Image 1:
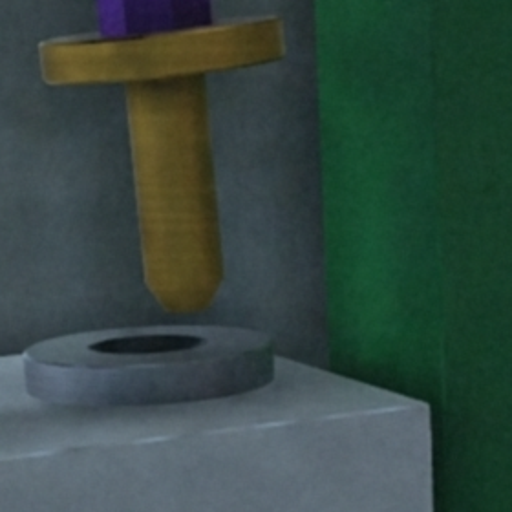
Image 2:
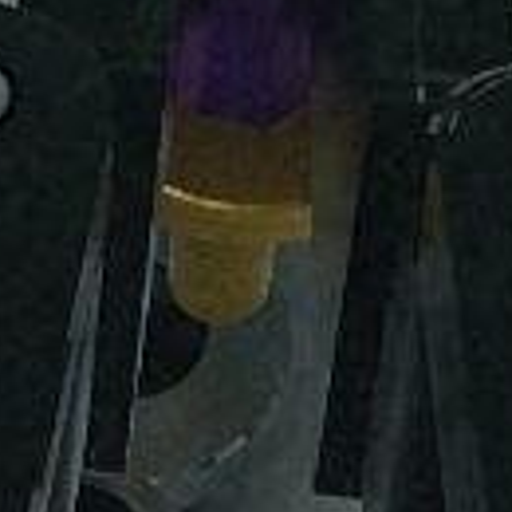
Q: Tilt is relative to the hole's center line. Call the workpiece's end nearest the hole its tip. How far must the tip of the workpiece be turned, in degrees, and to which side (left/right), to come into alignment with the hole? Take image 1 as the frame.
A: 3 degrees, left

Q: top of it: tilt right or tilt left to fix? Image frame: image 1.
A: right

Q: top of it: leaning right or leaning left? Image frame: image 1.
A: left

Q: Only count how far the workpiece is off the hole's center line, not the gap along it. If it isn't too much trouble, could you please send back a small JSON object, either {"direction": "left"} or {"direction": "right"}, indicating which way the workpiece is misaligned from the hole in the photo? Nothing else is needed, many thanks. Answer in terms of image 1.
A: {"direction": "right"}

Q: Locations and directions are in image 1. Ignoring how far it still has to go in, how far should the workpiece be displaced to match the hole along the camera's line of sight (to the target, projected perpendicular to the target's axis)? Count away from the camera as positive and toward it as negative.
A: +5 mm

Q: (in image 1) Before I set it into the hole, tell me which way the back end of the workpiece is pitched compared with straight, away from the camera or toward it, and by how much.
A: Toward the camera by 3°

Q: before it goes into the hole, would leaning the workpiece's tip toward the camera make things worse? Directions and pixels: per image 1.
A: no

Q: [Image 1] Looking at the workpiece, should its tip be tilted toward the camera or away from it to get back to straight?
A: toward
